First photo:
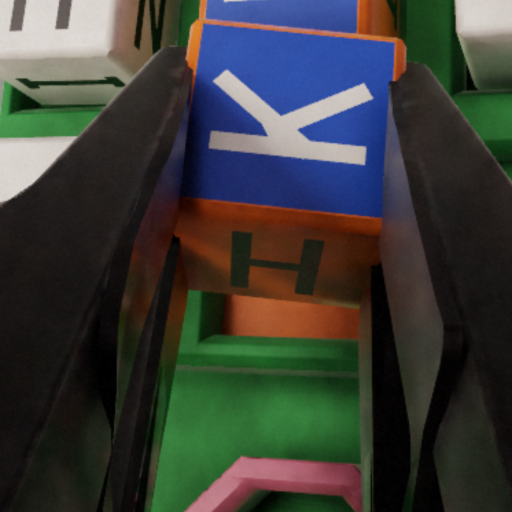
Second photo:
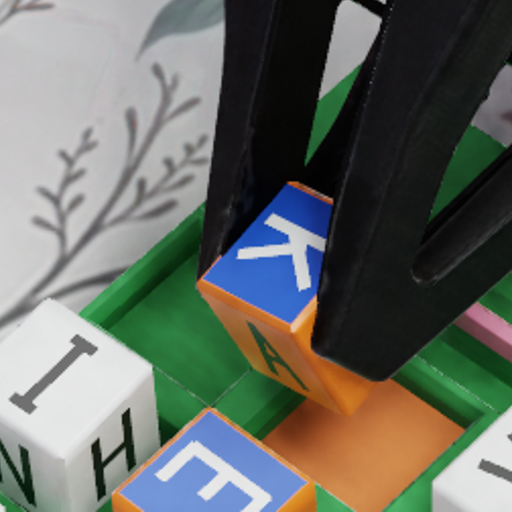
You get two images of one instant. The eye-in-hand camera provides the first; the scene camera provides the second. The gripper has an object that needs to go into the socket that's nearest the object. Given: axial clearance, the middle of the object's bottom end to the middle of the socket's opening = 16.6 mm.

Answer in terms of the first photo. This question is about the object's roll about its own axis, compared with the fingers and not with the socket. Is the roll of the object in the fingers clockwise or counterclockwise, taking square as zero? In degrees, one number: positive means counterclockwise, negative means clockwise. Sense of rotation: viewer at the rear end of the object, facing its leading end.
-1
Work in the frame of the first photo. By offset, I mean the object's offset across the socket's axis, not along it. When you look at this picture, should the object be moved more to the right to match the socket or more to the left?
left
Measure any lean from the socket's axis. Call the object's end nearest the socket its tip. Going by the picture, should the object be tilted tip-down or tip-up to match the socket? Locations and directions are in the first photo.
tip-up
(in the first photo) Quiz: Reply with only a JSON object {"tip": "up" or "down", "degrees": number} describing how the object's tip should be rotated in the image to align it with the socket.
{"tip": "up", "degrees": 11}
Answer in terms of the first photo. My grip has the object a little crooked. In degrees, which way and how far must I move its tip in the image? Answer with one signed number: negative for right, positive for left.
-19°
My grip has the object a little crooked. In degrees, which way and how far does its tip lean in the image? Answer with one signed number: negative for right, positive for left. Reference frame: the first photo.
19°
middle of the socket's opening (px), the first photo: [300, 242]
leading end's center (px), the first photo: [278, 210]
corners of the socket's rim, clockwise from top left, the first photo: [213, 149], [401, 144], [397, 347], [200, 340]
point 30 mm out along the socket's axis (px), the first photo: [218, 181]
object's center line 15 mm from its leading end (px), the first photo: [287, 142]
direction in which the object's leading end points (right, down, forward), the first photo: [0.00, 0.48, 0.88]
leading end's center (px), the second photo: [347, 341]
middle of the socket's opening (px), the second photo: [361, 421]
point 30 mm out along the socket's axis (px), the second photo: [357, 287]
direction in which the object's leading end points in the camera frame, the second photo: [0.45, 0.64, 0.62]
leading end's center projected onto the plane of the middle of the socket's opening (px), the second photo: [350, 414]
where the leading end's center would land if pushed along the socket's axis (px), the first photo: [317, 241]
